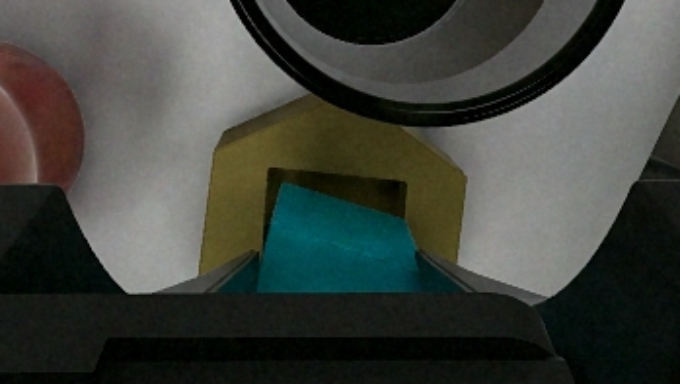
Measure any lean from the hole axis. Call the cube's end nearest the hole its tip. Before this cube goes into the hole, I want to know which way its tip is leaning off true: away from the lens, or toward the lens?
Away from the lens
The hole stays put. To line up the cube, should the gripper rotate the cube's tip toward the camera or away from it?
Rotate the tip 4° toward the camera.
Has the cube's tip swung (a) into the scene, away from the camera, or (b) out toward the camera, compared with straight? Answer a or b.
a
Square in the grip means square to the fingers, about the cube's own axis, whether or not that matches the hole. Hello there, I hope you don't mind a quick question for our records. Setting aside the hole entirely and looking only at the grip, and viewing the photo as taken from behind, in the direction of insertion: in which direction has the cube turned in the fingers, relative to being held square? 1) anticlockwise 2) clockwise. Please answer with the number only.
2
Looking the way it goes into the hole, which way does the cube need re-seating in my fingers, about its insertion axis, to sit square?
Counterclockwise
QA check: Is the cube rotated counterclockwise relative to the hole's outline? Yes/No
No
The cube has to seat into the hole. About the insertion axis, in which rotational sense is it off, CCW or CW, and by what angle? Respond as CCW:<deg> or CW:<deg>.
CW:11
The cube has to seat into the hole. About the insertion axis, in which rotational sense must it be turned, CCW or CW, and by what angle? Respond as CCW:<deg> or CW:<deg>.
CCW:11
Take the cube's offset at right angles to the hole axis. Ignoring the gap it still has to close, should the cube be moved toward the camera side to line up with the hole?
Yes
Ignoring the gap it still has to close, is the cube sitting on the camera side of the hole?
No
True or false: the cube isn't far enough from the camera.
False
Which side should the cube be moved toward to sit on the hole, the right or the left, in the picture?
right
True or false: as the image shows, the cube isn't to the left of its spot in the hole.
False
